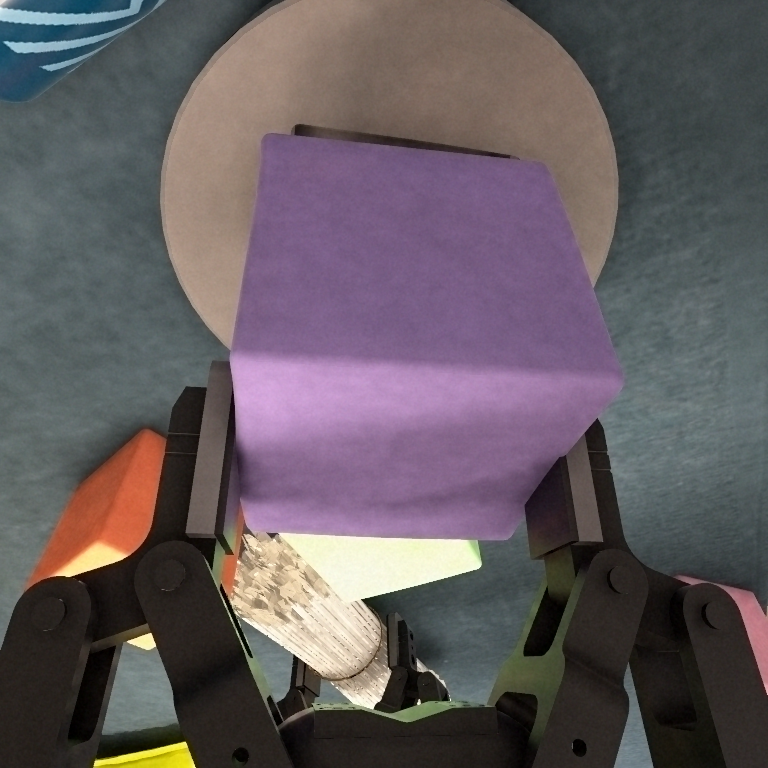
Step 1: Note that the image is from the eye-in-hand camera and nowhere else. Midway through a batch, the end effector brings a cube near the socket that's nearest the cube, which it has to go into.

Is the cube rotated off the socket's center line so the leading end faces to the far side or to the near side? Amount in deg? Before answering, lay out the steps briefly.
If it were straight, the cube would be seen about 28° from end-on
It's seen about 40° from end-on
Its rear end leans 40 - 28 = 12° to the far side, so its leading end points to the near side
Answer: Near side, 12 degrees

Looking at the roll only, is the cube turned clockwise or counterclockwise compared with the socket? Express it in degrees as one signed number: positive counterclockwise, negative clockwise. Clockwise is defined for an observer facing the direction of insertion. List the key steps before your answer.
Across its leading end, its midline runs from (266, 246) to (505, 266)
Matched to the socket, that would run from (266, 244) to (504, 268)
So it's rolled about 1° counterclockwise
Answer: 1

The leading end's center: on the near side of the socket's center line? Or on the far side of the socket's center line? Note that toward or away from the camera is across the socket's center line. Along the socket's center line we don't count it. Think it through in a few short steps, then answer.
Leading end at (389, 256), socket at (390, 247)
Gap along the axis ≈ 31.8 mm
Pushed straight in, it lands at (386, 210)
Its miss has a component of 36.7 px to the near side
Scale that way ≈ 2.77 px/mm
Offset = 36.7 / 2.77 = 13.2 mm
Answer: Near side

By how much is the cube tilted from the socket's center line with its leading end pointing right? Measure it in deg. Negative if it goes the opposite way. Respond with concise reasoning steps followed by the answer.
Leading end at (389, 256)
50 mm back along its center line: (397, 397)
If it were straight, that would be at (395, 365)
The difference has a component of 0.4 px right
At about 4.38 px/mm, that's 0.4 / 4.38 = 0.1 mm
Its rear end leans asin(0.1 / 50) = 0° that way
Answer: 0

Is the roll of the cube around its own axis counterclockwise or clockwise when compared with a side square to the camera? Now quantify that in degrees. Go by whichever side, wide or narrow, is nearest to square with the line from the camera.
Clockwise, 11 degrees

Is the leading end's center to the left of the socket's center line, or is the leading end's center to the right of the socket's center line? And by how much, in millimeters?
Left, 0.5 mm

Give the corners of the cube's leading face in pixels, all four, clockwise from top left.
(262, 128), (548, 159), (475, 343), (269, 330)

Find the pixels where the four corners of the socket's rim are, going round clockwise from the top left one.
(289, 120), (523, 156), (466, 342), (280, 321)

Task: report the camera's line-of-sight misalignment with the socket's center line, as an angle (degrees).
27 degrees

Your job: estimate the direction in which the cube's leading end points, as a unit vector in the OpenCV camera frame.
[-0.03, -0.80, 0.60]

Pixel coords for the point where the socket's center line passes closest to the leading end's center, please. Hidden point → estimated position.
(393, 296)
